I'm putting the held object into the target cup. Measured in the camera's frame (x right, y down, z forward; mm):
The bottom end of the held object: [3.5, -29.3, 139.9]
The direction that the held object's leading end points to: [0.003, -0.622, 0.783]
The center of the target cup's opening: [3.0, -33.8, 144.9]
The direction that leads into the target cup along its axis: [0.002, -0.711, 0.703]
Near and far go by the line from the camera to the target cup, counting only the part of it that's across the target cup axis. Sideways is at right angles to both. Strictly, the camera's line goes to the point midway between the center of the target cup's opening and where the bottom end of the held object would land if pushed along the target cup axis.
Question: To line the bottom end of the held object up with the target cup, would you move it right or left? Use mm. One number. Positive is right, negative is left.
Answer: 0
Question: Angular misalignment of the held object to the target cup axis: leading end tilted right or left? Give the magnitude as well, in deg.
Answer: 0 degrees
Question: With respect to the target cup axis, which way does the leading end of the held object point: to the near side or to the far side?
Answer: Far side
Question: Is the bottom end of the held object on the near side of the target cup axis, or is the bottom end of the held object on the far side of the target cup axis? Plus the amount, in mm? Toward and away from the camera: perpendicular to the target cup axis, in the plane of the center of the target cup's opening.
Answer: 0 mm
